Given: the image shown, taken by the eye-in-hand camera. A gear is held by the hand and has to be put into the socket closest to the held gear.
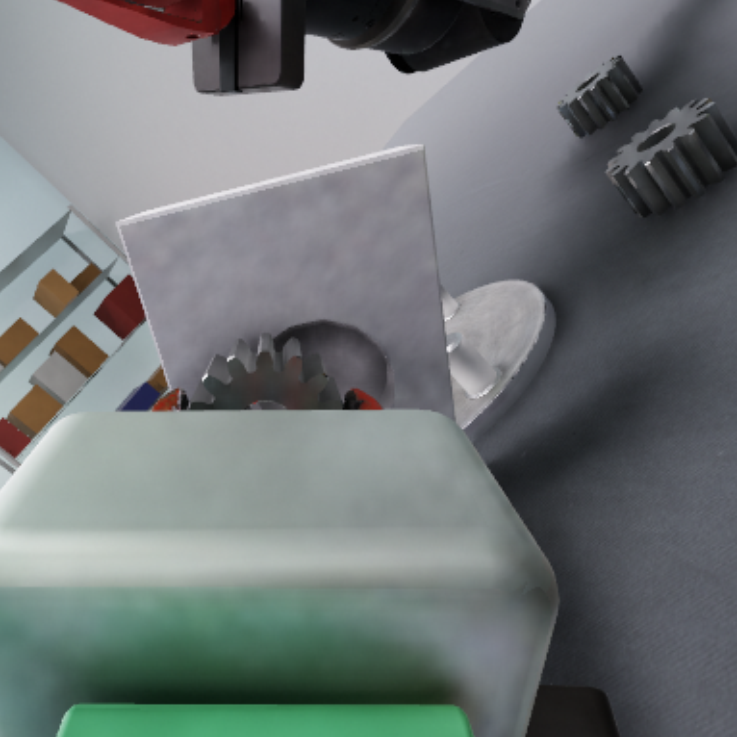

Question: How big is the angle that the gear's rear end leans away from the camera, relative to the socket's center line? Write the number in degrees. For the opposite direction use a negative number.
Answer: -6
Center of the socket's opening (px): x=320, y=392
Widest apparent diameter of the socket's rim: 147 px
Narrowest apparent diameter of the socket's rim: 135 px
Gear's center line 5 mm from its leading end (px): x=267, y=406
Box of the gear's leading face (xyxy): [198, 332, 336, 465]
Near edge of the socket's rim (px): x=320, y=319
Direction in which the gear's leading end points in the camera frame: [0.03, -0.31, 0.95]
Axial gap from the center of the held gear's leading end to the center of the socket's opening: 4.3 mm
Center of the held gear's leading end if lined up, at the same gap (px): x=321, y=397
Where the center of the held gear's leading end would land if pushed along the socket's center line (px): x=268, y=396
